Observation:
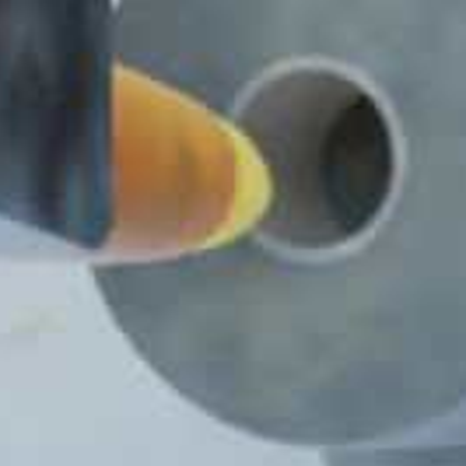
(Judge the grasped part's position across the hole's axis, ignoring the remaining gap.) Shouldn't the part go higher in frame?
Yes
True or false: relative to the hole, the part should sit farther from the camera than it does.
False
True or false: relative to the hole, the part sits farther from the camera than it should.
True
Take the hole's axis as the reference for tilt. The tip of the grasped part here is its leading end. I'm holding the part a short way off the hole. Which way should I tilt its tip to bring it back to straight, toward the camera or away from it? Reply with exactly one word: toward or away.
toward
